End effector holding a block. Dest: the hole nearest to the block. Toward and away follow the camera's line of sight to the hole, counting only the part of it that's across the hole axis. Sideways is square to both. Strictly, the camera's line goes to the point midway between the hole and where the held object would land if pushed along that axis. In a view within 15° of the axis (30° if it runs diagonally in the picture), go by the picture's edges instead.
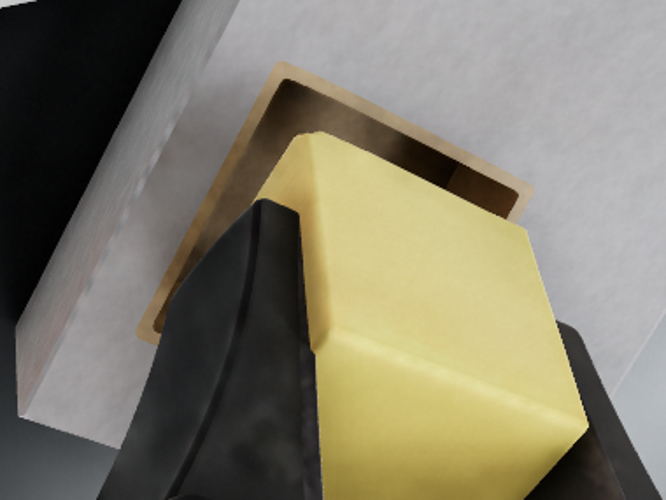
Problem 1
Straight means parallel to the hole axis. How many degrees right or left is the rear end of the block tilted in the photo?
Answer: 13° left.

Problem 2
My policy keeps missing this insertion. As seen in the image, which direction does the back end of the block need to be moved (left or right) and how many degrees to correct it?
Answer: Right, 13 degrees

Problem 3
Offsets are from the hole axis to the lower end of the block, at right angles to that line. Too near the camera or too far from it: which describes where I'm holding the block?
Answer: Too near the camera.

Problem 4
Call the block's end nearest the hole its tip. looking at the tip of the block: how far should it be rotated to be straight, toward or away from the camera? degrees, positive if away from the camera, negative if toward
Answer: +10°

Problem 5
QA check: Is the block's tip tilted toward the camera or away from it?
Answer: The tip is tilted 10° toward the camera.
